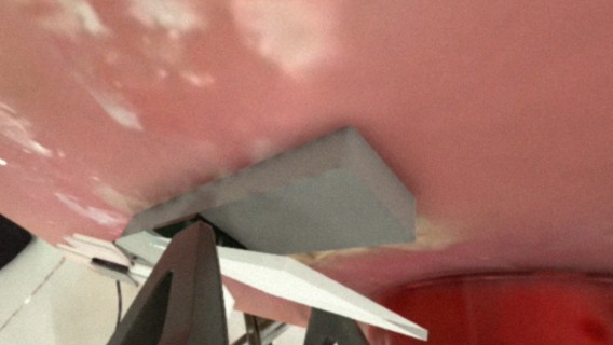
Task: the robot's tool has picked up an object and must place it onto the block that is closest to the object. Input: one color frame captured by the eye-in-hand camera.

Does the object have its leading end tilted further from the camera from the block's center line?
No
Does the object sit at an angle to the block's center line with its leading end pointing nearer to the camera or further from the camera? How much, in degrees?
Nearer, 12 degrees
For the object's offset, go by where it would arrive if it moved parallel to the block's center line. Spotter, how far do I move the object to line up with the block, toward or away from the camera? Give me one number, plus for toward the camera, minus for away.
-19.3 mm
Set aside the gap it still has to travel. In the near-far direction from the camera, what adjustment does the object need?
Move it farther from the camera.
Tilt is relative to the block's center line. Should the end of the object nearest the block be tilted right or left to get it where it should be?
left
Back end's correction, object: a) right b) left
a
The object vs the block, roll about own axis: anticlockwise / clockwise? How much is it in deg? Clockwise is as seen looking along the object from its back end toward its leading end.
Clockwise, 1 degree
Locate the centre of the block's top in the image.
(292, 225)
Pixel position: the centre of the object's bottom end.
(278, 279)
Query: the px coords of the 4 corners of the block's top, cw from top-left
(195, 212), (350, 163), (418, 241), (261, 257)
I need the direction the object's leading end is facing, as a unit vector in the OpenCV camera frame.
[0.32, -0.86, 0.40]
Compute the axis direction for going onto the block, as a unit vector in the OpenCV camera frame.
[0.27, -0.76, 0.59]
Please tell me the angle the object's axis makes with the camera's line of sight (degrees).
84 degrees
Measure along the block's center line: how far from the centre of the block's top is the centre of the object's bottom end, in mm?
32.2 mm
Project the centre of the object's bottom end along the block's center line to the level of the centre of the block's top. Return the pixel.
(297, 203)
